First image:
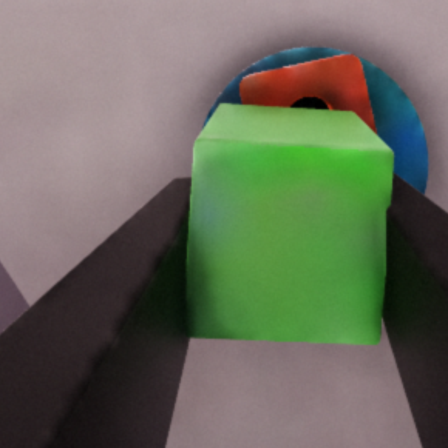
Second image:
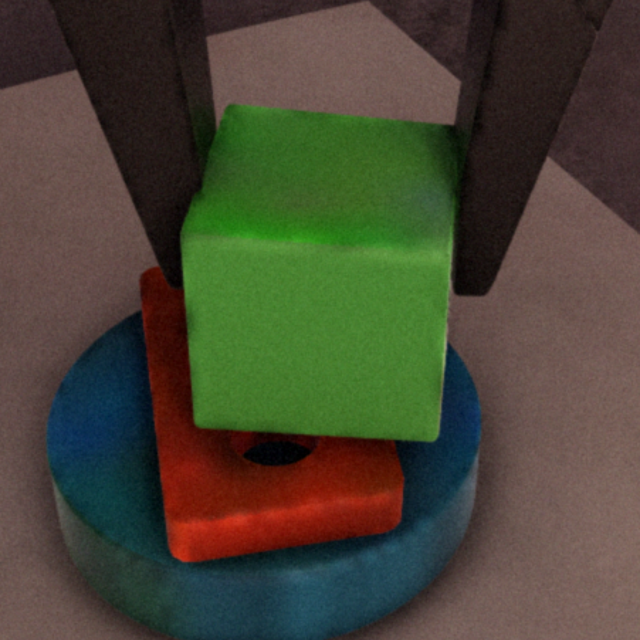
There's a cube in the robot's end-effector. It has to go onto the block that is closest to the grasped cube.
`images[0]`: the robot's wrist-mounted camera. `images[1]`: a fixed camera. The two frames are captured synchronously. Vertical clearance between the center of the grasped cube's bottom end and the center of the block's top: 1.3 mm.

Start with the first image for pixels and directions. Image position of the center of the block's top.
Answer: (320, 170)

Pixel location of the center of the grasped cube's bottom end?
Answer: (282, 174)

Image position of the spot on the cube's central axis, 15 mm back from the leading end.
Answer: (285, 206)

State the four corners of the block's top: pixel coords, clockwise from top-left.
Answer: (235, 77), (360, 51), (406, 263), (279, 293)

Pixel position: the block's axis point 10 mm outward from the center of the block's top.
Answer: (327, 185)

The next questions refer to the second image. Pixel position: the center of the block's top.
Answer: (265, 371)

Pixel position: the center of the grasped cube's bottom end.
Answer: (331, 362)

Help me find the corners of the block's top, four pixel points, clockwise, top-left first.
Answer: (136, 265), (344, 247), (410, 489), (165, 527)

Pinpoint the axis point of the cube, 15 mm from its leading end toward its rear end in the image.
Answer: (331, 262)

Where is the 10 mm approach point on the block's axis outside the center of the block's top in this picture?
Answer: (262, 309)

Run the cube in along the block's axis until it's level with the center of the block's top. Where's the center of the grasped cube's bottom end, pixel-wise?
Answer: (331, 370)

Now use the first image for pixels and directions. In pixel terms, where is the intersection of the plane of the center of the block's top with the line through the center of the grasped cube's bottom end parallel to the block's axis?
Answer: (282, 172)

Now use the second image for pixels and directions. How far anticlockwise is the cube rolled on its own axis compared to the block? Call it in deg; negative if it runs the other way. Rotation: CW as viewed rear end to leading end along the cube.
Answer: -16

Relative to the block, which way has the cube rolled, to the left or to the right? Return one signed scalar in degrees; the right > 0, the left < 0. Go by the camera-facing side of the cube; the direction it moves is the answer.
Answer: -16

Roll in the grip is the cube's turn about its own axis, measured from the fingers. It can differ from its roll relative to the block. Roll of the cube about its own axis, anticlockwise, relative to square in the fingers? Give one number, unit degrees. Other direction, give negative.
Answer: -5

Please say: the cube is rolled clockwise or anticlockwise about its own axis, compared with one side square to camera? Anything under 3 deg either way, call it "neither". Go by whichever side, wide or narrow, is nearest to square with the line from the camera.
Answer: clockwise

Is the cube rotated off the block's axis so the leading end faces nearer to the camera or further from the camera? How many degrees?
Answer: 4 deg nearer

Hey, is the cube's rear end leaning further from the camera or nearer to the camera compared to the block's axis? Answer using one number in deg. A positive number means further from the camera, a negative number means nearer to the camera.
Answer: 4

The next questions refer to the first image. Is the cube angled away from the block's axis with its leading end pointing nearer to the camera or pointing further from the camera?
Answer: nearer

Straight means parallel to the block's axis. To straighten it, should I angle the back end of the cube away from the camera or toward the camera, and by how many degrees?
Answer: Toward the camera, 4 degrees
